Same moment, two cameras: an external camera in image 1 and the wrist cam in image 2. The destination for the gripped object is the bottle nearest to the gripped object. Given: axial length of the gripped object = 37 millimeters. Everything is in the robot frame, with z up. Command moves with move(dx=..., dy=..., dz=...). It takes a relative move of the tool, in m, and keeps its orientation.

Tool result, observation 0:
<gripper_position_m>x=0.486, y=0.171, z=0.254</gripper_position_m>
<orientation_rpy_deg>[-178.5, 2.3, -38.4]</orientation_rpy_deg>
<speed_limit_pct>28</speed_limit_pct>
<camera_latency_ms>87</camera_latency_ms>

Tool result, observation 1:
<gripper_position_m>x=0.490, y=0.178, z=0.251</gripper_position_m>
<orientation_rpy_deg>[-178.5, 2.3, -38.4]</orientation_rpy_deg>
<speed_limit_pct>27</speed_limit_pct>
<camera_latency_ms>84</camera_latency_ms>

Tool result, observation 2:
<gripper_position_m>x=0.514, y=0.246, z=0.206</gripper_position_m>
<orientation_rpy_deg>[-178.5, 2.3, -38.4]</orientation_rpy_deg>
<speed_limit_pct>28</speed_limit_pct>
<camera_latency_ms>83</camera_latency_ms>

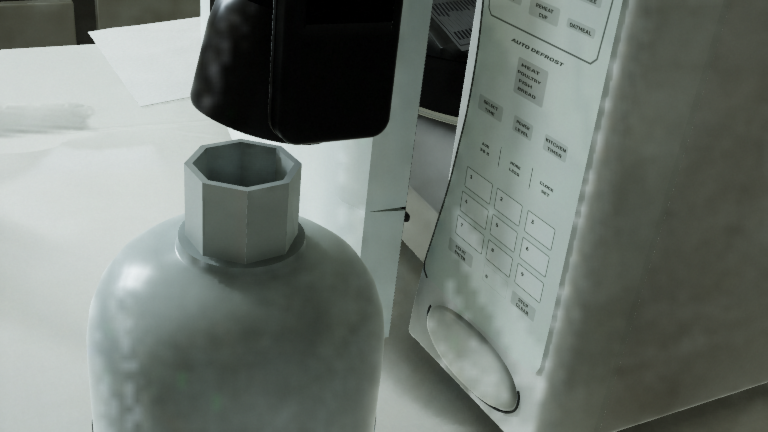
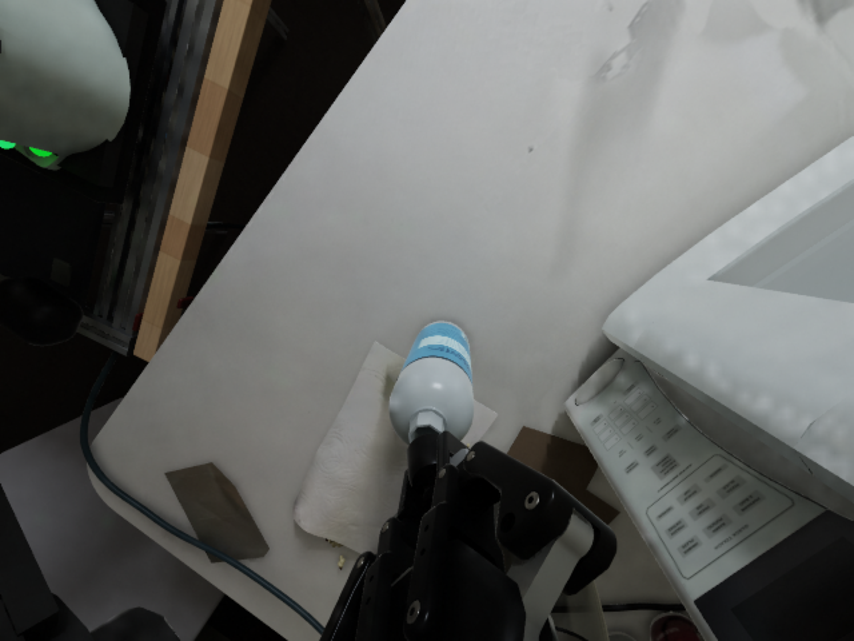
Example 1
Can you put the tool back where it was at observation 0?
move(dx=-0.028, dy=-0.075, dz=0.048)
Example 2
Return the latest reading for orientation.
[-178.5, 2.3, -38.4]
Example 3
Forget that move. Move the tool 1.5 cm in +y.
move(dx=0.000, dy=0.015, dz=0.000)
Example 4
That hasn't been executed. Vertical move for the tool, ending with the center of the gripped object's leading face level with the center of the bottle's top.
move(dx=0.000, dy=0.000, dz=-0.009)
